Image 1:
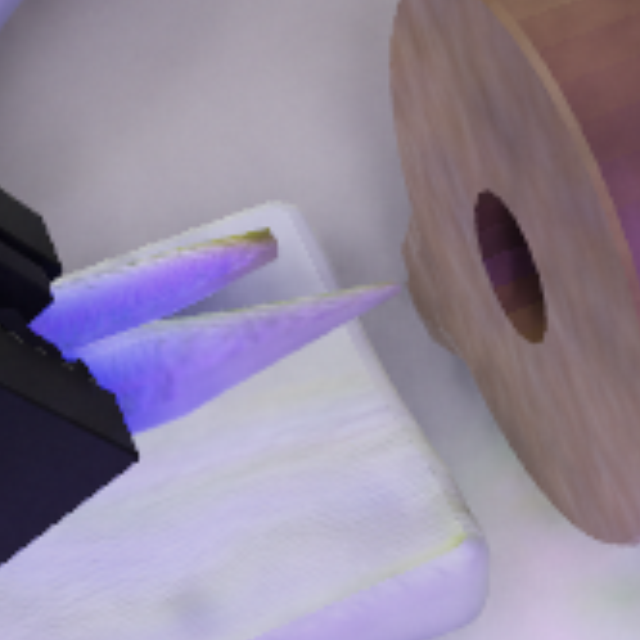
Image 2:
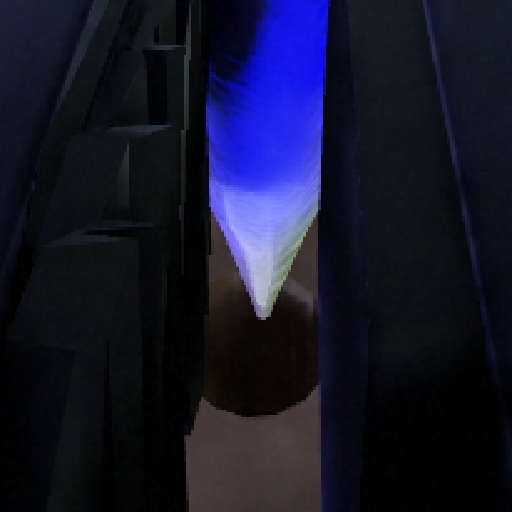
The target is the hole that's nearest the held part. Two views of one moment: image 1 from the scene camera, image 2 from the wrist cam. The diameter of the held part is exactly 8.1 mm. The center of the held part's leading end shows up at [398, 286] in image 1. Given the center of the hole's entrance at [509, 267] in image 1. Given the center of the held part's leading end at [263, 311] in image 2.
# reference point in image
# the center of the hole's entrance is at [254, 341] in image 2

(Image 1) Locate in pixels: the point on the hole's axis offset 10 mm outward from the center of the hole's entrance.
[395, 310]
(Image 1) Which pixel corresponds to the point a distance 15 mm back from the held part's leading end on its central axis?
[224, 349]
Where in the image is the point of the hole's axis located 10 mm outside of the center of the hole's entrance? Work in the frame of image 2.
[252, 287]
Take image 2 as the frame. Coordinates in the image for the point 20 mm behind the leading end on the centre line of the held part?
[264, 183]
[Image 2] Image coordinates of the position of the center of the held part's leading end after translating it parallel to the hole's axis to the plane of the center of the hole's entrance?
[264, 360]
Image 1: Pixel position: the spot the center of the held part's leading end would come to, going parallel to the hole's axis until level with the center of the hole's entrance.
[505, 246]
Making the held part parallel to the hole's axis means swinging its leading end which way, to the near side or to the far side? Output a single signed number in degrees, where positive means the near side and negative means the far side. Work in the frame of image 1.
0
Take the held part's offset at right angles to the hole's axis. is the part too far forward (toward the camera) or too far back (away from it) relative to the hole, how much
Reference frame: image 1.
too far forward, 0.8 mm
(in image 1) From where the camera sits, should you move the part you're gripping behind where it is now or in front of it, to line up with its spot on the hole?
Behind
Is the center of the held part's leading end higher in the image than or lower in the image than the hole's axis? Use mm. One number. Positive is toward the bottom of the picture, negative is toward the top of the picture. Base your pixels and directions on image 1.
-1.8
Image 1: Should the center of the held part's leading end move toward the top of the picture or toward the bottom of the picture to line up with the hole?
Down
